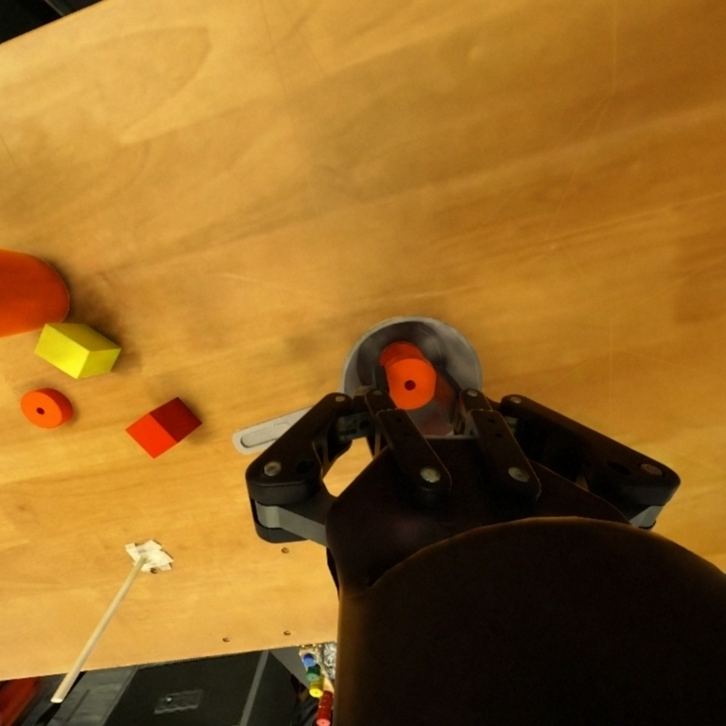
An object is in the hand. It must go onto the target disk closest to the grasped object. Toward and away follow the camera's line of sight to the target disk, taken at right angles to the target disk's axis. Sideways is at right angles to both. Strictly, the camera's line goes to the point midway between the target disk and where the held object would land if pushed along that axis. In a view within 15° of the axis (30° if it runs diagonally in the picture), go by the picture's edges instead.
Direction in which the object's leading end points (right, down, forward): [-0.02, -0.37, 0.93]
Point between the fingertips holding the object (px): [407, 378]
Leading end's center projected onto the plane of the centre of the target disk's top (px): [402, 366]
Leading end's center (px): [407, 378]

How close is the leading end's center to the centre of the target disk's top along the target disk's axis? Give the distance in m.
Unclear at this size: roughly 0.0120 to 0.0330 m. A closer look would help.

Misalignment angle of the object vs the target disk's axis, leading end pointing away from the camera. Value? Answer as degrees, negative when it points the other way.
-6.6
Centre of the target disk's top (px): [402, 366]
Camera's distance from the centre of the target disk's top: 20.3 cm
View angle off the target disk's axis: 18.1 degrees
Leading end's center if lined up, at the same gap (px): [407, 378]
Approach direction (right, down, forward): [0.04, -0.28, 0.96]
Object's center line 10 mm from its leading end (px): [409, 385]

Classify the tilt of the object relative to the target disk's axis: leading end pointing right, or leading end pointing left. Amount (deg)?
Left, 0.5 degrees
